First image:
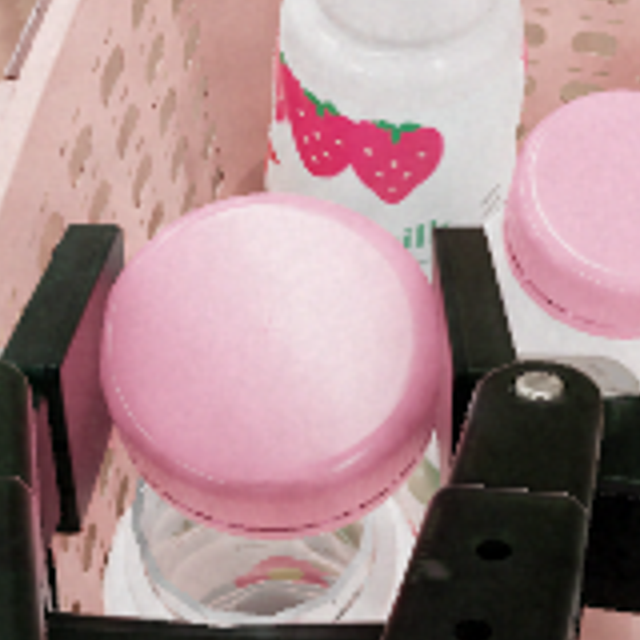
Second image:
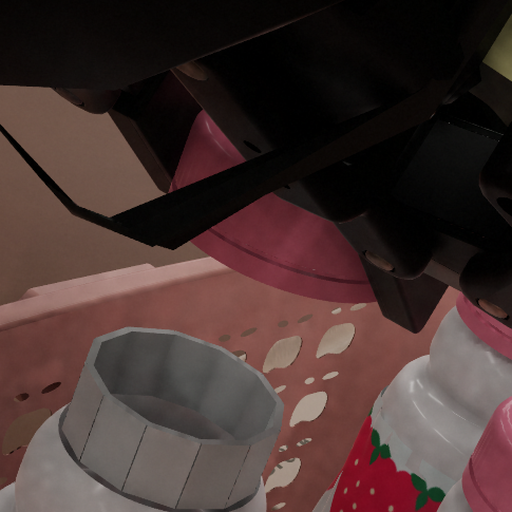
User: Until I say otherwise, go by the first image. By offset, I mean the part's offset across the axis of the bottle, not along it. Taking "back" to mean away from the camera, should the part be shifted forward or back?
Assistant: forward
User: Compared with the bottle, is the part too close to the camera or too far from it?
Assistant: Too far
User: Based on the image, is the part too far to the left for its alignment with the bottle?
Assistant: No
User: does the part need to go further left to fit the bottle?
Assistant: yes
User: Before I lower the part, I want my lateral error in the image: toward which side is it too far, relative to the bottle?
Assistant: The right.
